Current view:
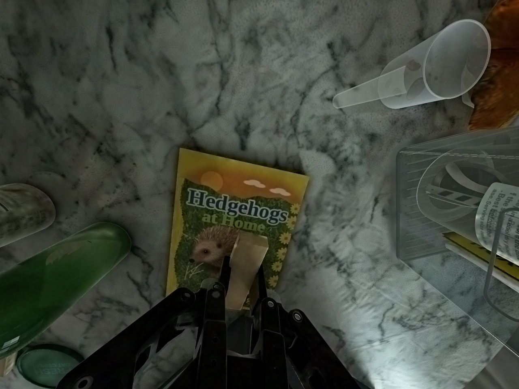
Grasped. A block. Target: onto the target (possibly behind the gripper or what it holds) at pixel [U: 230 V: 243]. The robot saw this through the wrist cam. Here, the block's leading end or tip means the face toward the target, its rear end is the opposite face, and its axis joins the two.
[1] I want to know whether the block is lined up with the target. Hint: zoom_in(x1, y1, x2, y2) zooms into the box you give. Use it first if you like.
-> zoom_in(90, 30, 380, 320)
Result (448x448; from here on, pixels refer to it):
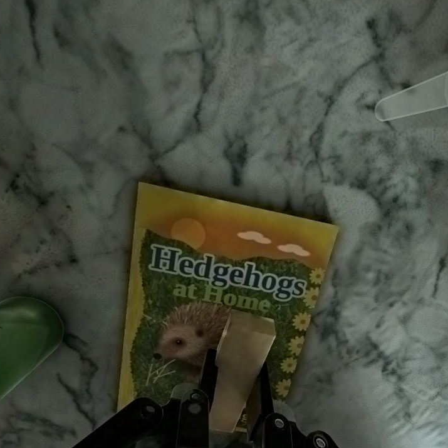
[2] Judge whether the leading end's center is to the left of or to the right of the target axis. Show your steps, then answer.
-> Leading end at (232, 363), target at (217, 329)
Gap along the axis ≈ 35.6 mm
Pushed straight on, it lands at (235, 330)
Its miss has a component of 17.7 px right
Scale that way ≈ 1.38 px/mm
Offset = 17.7 / 1.38 = 12.8 mm
Answer: right
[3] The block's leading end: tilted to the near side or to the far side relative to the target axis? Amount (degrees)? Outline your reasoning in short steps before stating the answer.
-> If it were straight, the block would be seen about 39° from end-on
It's seen about 43° from end-on
Its rear end leans 43 - 39 = 4° to the far side, so its leading end points to the near side
Answer: near side, 4°
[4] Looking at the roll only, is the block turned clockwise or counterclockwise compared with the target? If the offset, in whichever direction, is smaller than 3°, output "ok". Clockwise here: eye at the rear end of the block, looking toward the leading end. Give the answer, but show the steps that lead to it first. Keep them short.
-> Across its leading end, its midline runs from (212, 358) to (252, 368)
Matched to the target, that would run from (212, 360) to (253, 366)
So it's rolled about 7° clockwise
Answer: clockwise
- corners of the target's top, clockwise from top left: (138, 180), (340, 225), (274, 436), (115, 416)
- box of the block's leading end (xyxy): [196, 307, 273, 411]
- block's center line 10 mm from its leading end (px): (232, 376)
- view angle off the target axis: 33°
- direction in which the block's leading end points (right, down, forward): [-0.05, -0.35, 0.93]
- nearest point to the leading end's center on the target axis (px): (211, 362)
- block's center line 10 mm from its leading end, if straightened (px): (232, 375)
